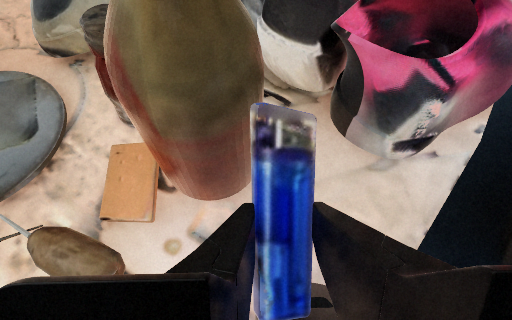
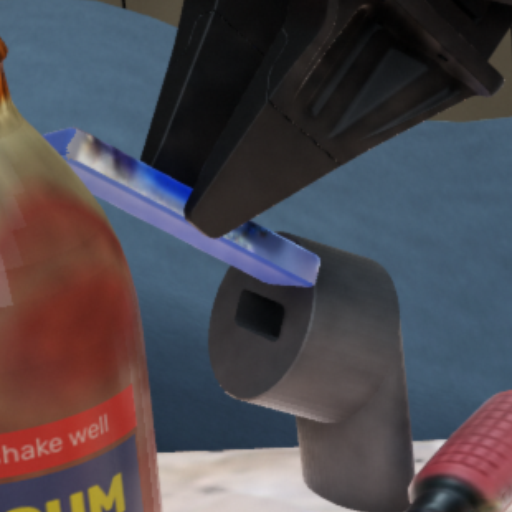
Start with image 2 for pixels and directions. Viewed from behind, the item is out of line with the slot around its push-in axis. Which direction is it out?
Counterclockwise
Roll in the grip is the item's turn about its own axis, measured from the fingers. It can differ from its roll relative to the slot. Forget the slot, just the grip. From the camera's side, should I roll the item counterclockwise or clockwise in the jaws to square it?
clockwise
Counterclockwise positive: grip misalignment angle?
+10.8°
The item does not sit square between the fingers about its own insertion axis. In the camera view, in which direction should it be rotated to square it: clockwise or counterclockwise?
Clockwise
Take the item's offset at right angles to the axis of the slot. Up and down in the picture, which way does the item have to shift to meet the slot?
Down
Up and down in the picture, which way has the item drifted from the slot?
Up
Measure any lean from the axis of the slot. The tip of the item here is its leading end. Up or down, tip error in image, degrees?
Down 8.6°
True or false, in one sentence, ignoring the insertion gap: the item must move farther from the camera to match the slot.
True, it must move farther from the camera.
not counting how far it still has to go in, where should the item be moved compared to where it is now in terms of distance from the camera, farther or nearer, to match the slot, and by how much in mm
farther, 13 mm
